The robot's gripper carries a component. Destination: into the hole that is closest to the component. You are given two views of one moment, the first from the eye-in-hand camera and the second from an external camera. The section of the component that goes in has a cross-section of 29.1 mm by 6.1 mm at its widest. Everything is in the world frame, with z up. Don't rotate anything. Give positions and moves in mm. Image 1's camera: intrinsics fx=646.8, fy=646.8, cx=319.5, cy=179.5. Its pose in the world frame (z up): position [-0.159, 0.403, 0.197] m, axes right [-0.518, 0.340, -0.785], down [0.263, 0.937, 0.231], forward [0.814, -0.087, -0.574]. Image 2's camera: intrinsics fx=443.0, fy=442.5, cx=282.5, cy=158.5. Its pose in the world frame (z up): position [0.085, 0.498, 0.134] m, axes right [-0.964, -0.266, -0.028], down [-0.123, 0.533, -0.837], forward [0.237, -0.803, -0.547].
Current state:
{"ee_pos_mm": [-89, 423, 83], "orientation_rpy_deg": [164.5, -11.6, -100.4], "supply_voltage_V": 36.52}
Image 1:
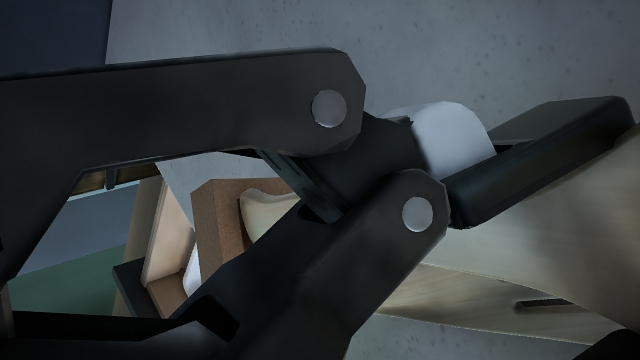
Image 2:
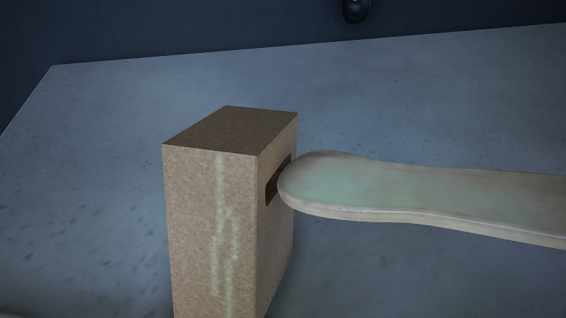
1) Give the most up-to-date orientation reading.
[164.5, -11.6, -100.4]
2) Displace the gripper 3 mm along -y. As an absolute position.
[-89, 420, 83]
